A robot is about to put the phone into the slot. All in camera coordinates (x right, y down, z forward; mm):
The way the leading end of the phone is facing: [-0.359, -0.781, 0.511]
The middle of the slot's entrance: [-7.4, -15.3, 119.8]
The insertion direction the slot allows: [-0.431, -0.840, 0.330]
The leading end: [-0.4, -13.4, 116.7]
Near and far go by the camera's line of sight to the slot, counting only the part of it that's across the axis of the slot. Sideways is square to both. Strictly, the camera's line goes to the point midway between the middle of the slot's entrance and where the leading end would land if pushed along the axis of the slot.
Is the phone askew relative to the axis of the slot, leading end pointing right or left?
right

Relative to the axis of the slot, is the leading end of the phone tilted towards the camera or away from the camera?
away

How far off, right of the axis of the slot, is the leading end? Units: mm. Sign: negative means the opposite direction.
5.5

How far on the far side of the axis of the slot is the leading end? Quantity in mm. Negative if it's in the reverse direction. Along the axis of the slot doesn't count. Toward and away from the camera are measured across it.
-1.1
